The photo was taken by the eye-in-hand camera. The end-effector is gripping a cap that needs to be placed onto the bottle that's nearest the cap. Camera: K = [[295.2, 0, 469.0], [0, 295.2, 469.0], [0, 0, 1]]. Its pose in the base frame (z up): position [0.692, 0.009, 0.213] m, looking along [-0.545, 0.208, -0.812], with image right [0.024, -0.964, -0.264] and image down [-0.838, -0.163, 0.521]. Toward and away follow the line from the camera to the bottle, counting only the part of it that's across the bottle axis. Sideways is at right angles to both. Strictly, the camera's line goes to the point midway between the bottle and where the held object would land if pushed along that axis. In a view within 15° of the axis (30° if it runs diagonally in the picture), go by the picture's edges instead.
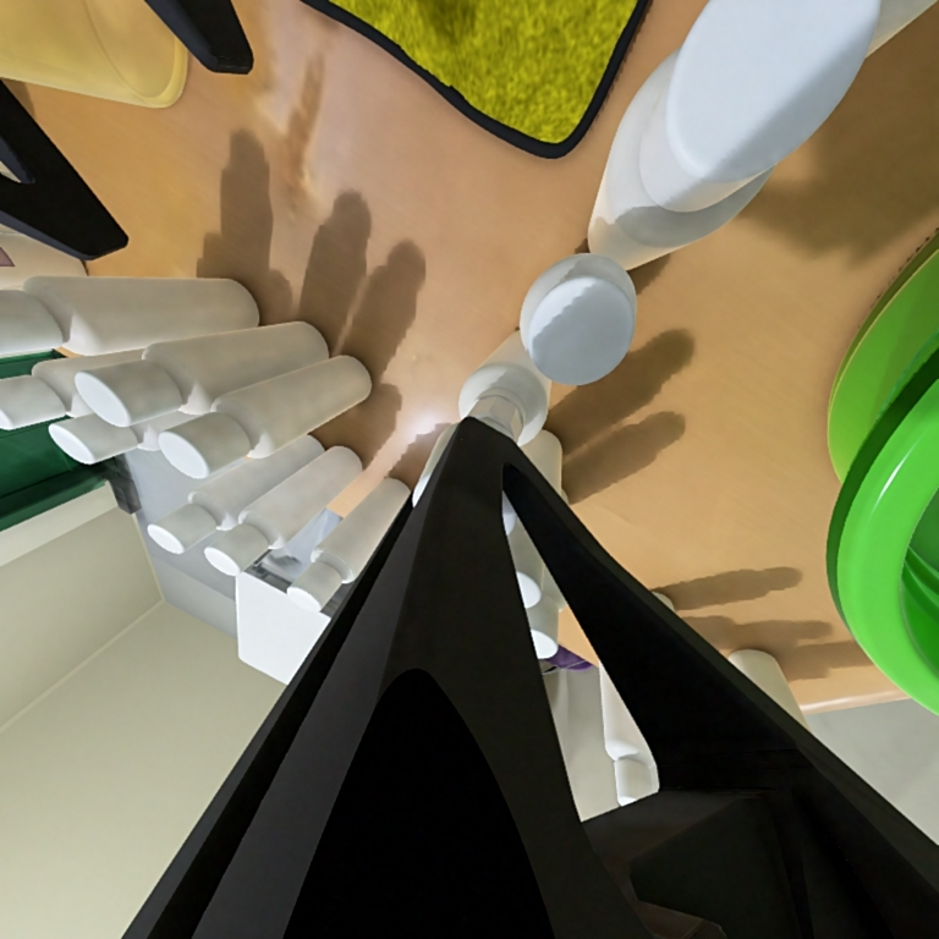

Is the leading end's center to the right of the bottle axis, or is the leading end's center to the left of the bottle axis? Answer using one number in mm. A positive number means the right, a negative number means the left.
0.1
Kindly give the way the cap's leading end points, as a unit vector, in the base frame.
[0.07, 0.11, -0.99]
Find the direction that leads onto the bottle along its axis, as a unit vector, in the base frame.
[0.00, 0.00, -1.00]
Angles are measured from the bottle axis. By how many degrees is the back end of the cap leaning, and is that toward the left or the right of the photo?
7°, toward the right.
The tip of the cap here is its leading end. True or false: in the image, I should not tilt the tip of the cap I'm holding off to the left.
True
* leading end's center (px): (477, 458)
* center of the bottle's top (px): (485, 440)
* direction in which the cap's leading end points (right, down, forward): [0.16, -0.59, 0.79]
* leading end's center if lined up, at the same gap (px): (476, 459)
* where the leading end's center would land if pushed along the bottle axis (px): (486, 439)
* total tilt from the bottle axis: 7°
